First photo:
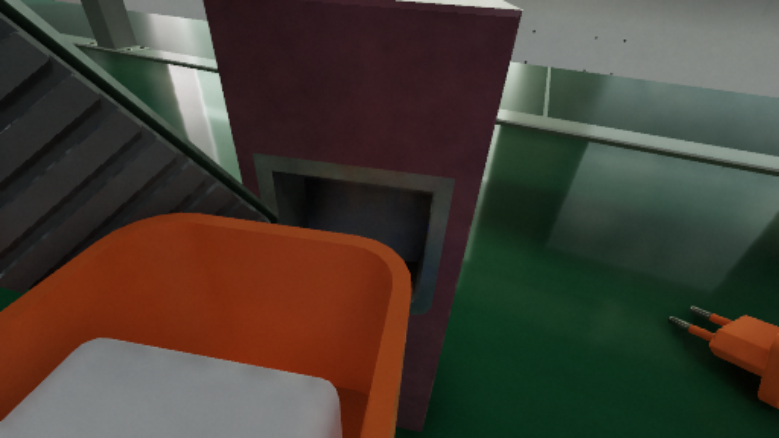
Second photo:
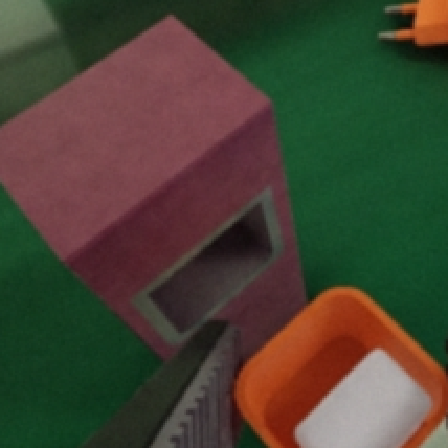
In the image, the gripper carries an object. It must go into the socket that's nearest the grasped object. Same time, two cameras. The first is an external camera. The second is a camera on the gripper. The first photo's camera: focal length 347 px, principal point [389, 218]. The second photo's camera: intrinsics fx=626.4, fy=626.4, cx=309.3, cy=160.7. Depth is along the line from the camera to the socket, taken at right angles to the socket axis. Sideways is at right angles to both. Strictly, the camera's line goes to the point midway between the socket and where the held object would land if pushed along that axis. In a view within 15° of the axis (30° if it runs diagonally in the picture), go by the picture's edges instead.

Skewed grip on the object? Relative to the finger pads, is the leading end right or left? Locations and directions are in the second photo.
Left

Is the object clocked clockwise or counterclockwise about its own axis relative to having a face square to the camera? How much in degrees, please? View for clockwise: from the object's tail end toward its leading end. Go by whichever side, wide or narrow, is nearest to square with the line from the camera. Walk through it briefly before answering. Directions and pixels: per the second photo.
Across its leading end, its midline runs from [243, 393] to [336, 305]
Square to the camera, that would run from [244, 394] to [335, 303]
So it's rolled about 6° clockwise
Answer: 6 deg clockwise

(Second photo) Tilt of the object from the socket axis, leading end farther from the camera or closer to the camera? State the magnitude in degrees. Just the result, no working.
0 deg

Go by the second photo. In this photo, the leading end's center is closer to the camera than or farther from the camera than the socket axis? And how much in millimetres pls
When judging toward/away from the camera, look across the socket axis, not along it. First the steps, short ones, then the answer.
The second photo: leading end at [291, 348], socket at [218, 272]
The first photo: leading end at [292, 314], socket at [351, 244]
Let g be the gap along the axis, d the offset away from the second photo's camera, and s the offset to the right in the second photo
s ≈ 0.5 mm
In the second photo it looks 23.1 mm out along the axis: 0.92 g + 0.39 d = 23.1
In the first photo it looks -4.0 mm across the axis (right is positive): 0.41 d + 0.91 s = -4.0
Solving: g = 29.7 mm, d = -10.9 mm
Answer: 10.9 mm closer

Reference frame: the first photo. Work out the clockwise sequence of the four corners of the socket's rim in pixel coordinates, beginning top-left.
[271, 170], [434, 192], [416, 305], [289, 284]

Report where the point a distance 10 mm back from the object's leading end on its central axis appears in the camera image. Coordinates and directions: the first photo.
[259, 381]

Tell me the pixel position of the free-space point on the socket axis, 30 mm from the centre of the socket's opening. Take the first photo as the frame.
[303, 361]

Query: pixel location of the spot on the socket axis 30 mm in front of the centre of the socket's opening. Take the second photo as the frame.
[297, 359]

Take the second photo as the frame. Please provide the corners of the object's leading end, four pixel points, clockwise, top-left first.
[230, 377], [334, 281], [337, 325], [253, 406]

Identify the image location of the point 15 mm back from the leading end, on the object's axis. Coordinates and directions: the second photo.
[338, 400]

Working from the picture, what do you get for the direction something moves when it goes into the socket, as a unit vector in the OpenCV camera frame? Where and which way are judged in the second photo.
[-0.68, -0.60, 0.41]

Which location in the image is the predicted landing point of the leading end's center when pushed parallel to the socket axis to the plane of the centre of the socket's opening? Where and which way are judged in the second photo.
[208, 258]

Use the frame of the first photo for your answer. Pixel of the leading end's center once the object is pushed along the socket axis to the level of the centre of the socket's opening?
[347, 204]
